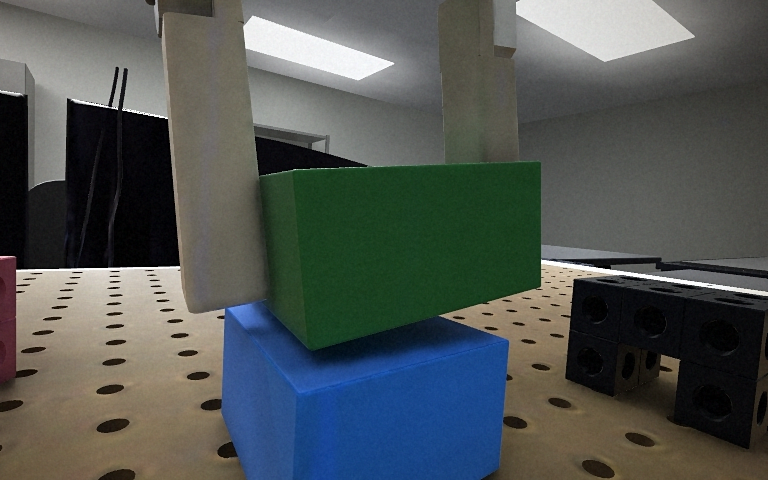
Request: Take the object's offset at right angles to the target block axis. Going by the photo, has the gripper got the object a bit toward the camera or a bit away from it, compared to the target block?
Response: A bit away from the camera, 7 mm.

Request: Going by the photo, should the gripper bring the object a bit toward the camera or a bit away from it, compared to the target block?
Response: A bit toward the camera, 7 mm.

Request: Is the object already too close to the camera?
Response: No

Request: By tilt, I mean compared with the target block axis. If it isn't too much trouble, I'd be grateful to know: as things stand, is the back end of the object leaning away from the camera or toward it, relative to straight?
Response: Toward

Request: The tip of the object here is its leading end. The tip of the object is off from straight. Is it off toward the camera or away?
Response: away

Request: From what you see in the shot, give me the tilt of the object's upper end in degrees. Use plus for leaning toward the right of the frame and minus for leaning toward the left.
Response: -7°

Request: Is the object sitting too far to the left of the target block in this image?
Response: No

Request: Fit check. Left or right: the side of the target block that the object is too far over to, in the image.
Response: Right
